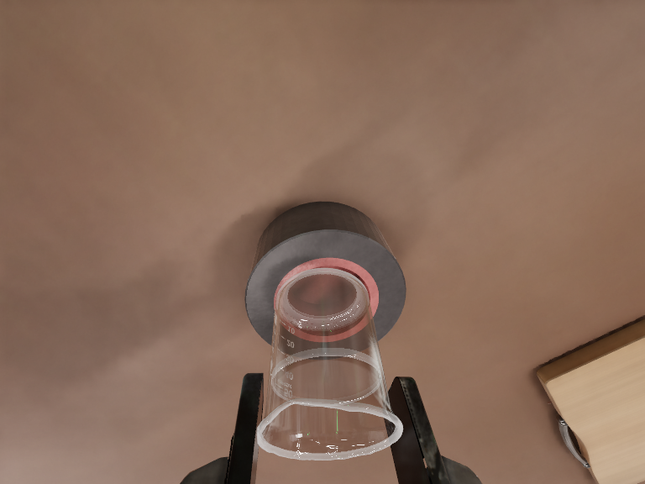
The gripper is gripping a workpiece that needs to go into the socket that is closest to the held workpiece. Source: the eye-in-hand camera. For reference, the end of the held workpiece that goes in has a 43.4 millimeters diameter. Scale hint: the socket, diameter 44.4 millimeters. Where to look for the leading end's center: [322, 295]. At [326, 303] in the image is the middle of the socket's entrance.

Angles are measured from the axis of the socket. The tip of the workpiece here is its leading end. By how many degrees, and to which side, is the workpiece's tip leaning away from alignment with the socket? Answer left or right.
3.2 degrees, right
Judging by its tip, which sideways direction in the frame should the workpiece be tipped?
Left
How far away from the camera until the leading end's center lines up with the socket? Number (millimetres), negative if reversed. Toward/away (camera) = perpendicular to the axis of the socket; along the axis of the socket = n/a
+8.8
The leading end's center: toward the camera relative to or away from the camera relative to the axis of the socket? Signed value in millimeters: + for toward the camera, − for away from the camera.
+8.8
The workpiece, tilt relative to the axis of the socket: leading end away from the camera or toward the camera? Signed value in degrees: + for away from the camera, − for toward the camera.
-13.1
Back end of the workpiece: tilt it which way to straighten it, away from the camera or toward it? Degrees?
Toward the camera, 13.1°
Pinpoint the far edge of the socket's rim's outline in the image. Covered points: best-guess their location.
[330, 335]
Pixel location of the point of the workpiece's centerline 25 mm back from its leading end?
[324, 342]
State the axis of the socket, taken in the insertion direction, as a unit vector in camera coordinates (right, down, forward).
[-0.07, -0.46, 0.89]
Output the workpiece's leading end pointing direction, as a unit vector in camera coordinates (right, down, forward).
[-0.04, -0.65, 0.76]
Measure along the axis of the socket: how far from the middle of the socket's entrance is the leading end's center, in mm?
4.4 mm
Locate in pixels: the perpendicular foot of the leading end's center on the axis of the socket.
[327, 309]
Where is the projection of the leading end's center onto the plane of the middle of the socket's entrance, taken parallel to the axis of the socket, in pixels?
[321, 289]
